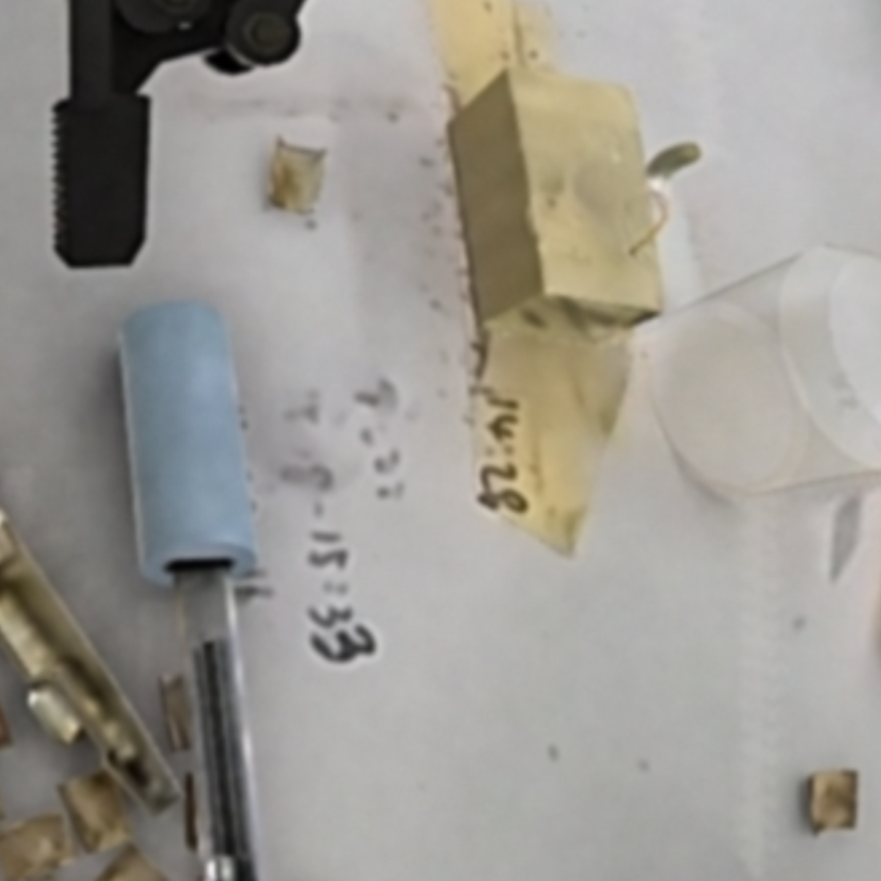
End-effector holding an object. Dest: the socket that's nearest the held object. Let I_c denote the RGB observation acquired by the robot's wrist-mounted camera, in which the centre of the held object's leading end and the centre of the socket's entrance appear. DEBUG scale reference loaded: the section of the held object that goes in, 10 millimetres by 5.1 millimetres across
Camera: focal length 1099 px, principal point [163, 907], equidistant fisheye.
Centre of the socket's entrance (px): [199, 565]
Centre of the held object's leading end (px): [201, 575]
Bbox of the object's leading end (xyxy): [172, 567, 230, 582]
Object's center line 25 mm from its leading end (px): [216, 712]
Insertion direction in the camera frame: [-0.09, -0.99, 0.09]
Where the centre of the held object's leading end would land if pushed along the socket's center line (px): [201, 570]
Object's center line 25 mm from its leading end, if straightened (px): [215, 712]

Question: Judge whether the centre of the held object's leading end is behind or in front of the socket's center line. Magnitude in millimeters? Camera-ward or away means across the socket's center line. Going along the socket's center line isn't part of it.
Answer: 2.2 mm behind

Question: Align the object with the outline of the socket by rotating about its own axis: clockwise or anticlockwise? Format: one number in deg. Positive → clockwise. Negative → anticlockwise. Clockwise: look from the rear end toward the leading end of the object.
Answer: 11

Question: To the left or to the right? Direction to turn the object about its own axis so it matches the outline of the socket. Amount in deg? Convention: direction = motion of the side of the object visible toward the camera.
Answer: 11° right

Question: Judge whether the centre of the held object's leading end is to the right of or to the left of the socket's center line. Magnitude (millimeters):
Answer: 0.2 mm right
